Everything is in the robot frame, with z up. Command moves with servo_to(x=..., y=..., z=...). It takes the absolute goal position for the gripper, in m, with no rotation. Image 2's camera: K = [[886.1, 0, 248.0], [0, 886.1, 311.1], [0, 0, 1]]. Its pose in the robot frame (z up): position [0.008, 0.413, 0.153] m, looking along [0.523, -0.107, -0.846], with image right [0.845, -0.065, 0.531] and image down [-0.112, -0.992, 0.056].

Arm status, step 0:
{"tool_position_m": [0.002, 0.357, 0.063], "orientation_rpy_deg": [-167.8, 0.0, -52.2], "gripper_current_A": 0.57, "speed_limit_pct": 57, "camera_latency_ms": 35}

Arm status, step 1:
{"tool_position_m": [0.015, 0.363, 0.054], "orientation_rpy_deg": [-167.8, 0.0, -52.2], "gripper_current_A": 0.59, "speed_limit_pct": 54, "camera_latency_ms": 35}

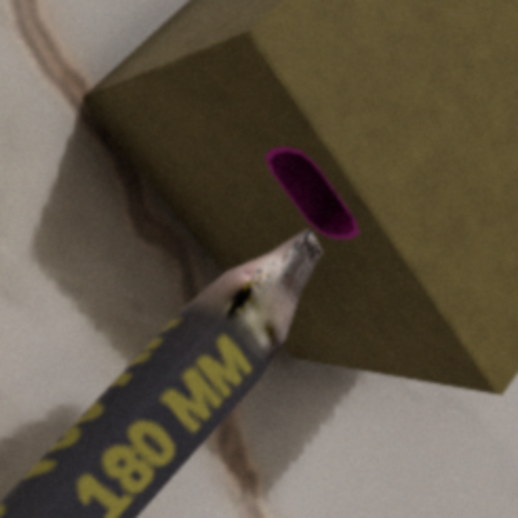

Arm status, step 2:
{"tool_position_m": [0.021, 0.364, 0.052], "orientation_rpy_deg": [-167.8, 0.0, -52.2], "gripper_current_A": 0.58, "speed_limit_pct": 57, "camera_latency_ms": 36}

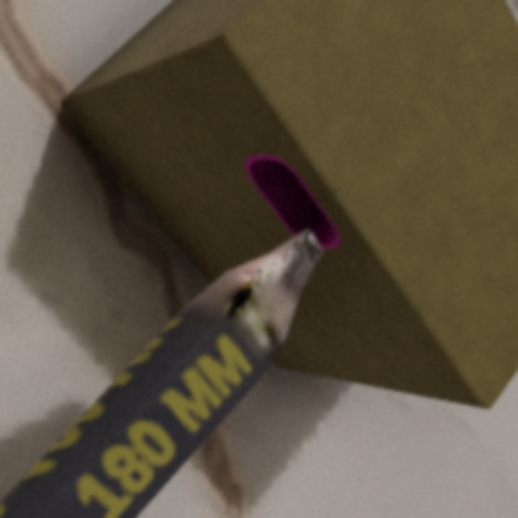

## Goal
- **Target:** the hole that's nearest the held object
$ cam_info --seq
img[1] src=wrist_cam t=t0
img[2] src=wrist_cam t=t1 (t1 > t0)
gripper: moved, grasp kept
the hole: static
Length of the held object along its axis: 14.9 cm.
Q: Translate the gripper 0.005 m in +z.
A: servo_to(x=0.021, y=0.364, z=0.057)
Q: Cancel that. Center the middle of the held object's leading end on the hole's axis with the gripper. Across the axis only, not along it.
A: servo_to(x=0.020, y=0.365, z=0.041)
